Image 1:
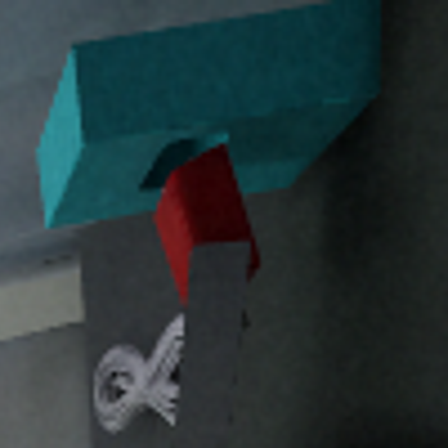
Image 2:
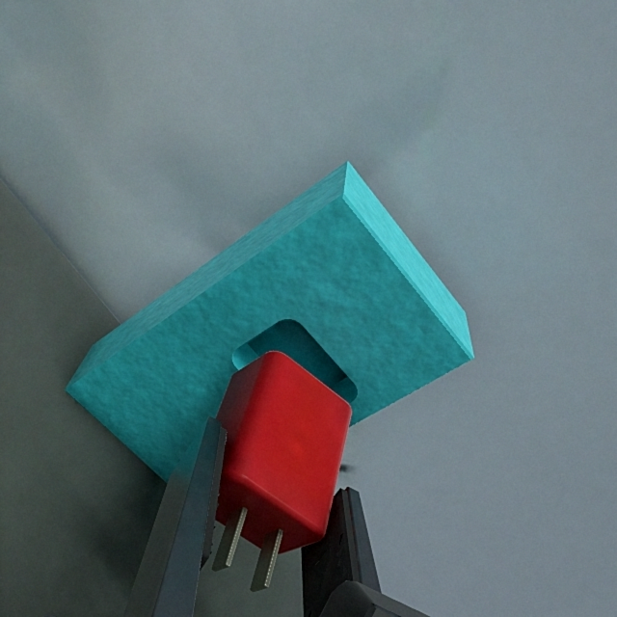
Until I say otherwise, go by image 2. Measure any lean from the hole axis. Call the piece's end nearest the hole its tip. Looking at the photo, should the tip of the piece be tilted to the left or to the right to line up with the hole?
To the left.
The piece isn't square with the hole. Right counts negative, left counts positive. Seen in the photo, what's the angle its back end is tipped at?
5°
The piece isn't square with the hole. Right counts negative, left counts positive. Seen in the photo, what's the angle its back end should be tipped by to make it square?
-5°
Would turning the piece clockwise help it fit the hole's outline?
Yes.
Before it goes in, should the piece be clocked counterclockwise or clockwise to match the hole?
clockwise
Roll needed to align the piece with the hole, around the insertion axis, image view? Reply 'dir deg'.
cw 7
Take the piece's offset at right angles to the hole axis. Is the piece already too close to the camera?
No
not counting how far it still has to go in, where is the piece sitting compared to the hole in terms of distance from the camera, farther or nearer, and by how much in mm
farther, 1.8 mm
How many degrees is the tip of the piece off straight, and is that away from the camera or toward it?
15°, toward the camera
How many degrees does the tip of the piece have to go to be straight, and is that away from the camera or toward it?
15°, away from the camera
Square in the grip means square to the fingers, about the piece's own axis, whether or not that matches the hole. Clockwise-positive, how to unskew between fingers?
-12°
